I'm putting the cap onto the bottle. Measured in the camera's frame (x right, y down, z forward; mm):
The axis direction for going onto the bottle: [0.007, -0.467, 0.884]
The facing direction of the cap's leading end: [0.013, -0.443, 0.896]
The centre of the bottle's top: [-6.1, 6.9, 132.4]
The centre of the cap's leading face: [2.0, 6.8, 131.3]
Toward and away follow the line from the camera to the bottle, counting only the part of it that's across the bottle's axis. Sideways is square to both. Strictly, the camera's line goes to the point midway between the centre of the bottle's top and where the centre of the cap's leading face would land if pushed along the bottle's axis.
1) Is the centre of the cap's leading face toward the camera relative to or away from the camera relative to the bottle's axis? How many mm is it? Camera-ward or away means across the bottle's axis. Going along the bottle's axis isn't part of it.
0.9 mm toward

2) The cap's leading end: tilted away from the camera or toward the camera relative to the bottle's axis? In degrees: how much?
1.5 deg away

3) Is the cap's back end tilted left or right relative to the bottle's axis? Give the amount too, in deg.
0.4 deg left

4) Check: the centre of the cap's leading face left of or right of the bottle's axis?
Right
